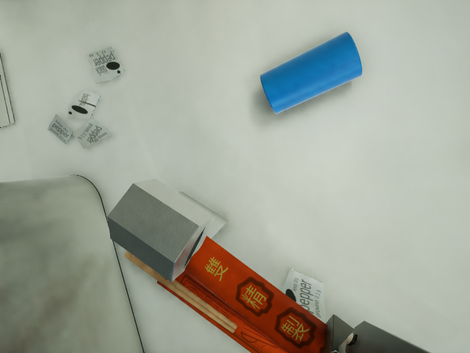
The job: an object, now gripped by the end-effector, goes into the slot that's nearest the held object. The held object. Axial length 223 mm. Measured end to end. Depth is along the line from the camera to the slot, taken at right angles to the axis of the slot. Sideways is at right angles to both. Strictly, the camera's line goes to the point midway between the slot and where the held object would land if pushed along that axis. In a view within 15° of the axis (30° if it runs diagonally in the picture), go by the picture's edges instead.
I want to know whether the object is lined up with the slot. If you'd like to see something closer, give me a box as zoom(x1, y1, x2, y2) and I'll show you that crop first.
zoom(150, 123, 380, 353)
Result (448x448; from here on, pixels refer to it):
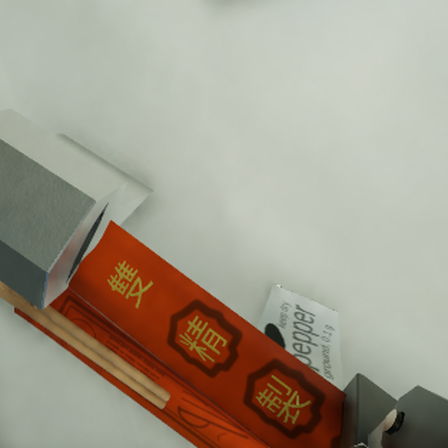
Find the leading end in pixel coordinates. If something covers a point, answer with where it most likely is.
(87, 253)
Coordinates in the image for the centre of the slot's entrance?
(86, 243)
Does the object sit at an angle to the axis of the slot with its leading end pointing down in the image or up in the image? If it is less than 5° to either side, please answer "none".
none
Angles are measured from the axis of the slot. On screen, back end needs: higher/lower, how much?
Higher, 3°
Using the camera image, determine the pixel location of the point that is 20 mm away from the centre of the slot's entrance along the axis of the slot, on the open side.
(138, 278)
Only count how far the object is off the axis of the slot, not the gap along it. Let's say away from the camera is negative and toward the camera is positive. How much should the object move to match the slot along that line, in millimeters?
-5.2 mm
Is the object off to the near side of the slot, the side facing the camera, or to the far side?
near
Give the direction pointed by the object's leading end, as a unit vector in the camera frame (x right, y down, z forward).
[-0.81, -0.54, 0.23]
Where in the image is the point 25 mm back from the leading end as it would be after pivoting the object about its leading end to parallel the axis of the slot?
(155, 299)
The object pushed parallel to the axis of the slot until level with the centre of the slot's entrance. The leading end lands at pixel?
(79, 247)
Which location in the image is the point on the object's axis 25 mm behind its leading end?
(152, 303)
